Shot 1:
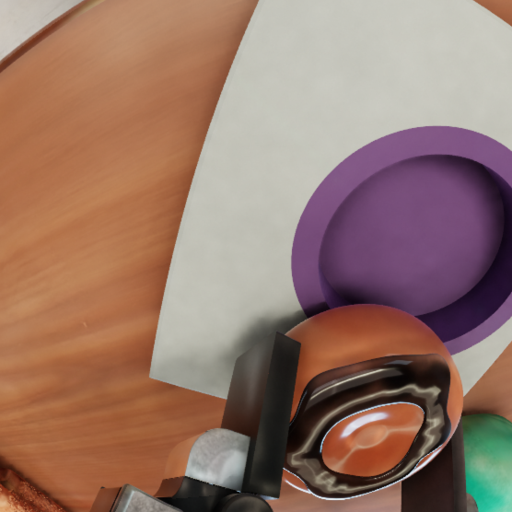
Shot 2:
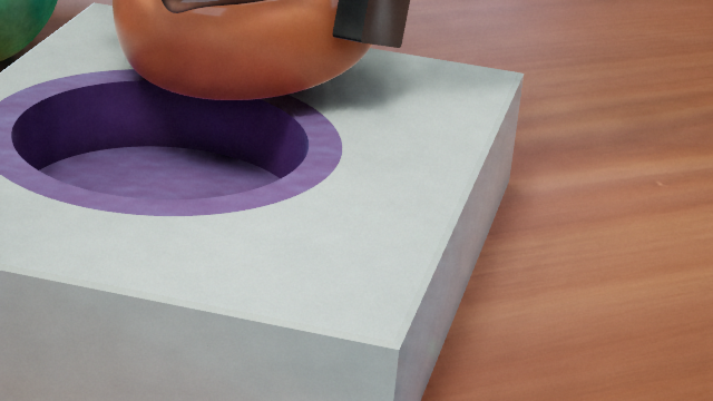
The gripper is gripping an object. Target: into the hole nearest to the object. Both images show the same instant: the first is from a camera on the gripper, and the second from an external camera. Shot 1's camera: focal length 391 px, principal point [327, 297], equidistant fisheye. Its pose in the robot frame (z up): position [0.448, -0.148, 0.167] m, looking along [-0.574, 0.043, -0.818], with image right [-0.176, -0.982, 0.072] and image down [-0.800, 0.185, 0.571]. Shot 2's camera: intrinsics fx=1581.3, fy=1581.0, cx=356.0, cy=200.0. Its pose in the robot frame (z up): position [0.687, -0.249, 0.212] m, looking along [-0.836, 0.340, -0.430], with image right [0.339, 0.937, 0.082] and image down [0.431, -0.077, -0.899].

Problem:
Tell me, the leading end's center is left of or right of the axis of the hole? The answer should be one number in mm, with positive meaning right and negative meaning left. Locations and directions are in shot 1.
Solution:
-33

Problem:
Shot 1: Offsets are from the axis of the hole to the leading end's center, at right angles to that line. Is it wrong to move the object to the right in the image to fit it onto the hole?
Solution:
No

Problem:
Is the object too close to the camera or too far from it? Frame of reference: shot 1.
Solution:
Too far

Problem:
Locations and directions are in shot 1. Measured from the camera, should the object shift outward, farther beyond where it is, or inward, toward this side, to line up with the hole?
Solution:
Inward

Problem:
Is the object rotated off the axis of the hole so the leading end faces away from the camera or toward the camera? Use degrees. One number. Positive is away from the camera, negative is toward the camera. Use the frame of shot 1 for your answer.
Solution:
+3

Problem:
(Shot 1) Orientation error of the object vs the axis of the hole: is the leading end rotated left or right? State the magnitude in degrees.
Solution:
left, 11°
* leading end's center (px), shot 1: [347, 383]
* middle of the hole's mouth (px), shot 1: [430, 264]
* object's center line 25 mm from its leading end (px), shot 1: [373, 443]
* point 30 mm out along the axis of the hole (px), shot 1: [468, 334]
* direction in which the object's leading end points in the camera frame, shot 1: [-0.23, -0.46, 0.86]
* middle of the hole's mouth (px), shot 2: [161, 135]
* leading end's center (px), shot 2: [251, 41]
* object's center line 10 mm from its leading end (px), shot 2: [247, 2]
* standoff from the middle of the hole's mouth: 8 mm
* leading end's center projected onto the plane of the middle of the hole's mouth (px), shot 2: [250, 71]
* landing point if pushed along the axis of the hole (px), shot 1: [345, 366]
